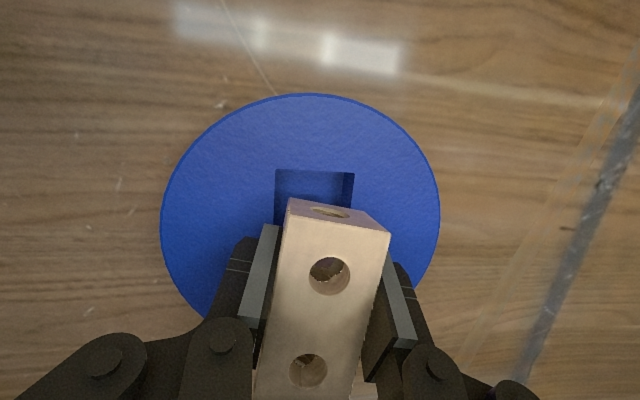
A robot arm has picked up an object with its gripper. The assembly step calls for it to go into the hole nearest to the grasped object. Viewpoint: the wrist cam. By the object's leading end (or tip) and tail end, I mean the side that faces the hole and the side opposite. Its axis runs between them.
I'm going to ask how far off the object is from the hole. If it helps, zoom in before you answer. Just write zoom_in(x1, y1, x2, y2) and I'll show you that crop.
zoom_in(180, 70, 510, 400)
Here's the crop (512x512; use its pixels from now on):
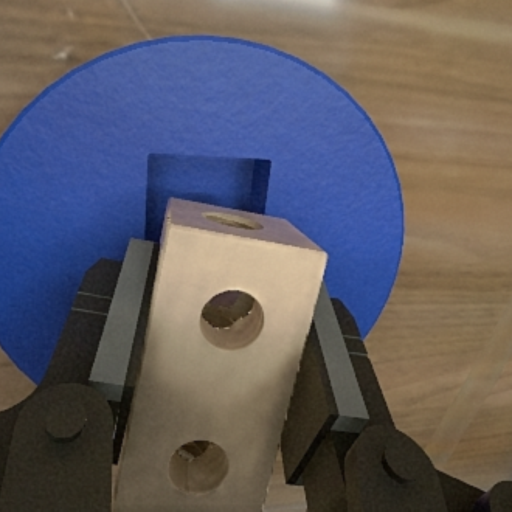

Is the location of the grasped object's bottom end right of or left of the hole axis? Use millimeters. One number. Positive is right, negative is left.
-2.8

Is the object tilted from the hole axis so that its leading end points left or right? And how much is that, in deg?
Right, 1 deg

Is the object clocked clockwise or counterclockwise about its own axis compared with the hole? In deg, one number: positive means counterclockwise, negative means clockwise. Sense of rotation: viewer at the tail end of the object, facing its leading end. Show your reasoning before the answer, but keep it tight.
Across its leading end, its midline runs from (145, 315) to (259, 333)
Matched to the hole, that would run from (144, 323) to (260, 325)
So it's rolled about 8° clockwise
Answer: -8

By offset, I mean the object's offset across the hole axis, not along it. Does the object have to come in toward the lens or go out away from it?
in

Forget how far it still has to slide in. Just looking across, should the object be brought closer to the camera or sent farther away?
closer

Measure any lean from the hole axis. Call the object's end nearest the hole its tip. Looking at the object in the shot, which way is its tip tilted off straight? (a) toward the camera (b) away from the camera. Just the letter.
b

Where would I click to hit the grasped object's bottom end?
(203, 324)

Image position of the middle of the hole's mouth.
(201, 266)

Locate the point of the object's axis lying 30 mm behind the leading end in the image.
(214, 396)

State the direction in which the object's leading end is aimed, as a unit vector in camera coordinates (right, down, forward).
[-0.10, -0.17, 0.98]

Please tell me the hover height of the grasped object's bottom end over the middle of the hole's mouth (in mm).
16.3 mm

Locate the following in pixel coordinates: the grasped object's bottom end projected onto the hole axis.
(209, 297)

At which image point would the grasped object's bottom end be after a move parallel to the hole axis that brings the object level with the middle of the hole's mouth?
(196, 290)
